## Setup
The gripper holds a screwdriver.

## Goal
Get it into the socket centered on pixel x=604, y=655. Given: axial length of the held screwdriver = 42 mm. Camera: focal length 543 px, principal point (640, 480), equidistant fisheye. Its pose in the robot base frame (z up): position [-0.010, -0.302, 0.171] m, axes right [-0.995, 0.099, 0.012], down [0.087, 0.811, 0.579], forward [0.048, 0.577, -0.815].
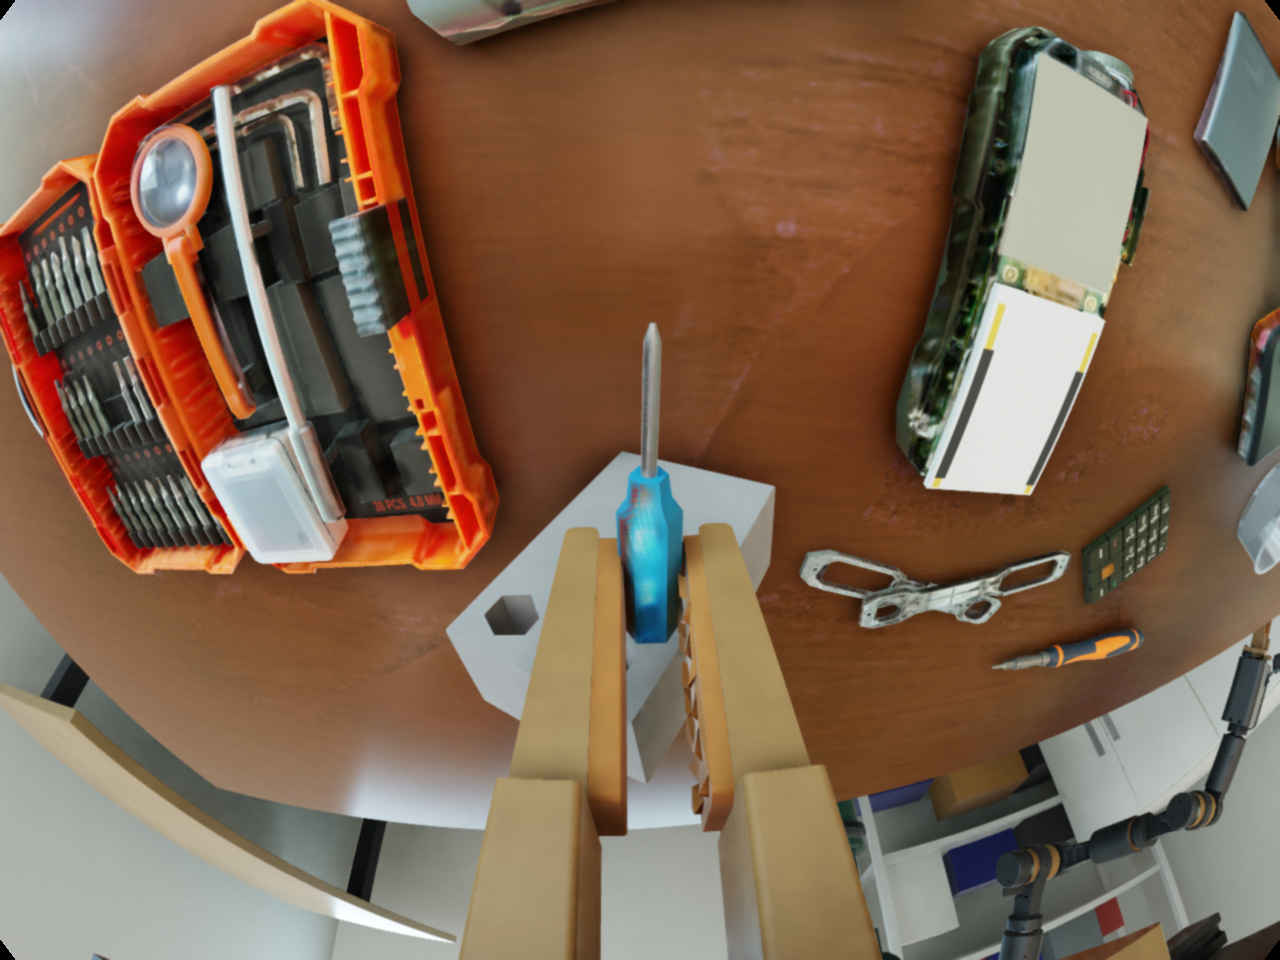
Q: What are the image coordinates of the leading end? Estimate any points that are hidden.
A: (651, 629)
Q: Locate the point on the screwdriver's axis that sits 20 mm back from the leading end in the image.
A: (649, 510)
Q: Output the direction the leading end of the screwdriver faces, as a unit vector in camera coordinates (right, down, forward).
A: [0.02, 0.85, 0.52]
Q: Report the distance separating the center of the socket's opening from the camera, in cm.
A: 9.7 cm
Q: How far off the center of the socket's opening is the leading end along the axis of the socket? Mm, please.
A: 18.4 mm
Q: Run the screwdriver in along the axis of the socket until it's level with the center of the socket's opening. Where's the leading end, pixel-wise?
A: (660, 697)
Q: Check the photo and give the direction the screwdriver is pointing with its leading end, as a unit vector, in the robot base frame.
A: [0.08, 0.99, 0.07]
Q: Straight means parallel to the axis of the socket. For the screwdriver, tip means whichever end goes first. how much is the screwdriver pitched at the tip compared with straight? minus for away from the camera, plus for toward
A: +3.1°
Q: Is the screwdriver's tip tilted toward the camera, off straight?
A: Yes.
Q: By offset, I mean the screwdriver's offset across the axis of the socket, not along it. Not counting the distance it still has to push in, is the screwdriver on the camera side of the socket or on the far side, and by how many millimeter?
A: On the camera side, 11.1 mm.
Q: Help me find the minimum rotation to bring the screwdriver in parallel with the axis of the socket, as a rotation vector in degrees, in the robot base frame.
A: [-4, 0, 4]
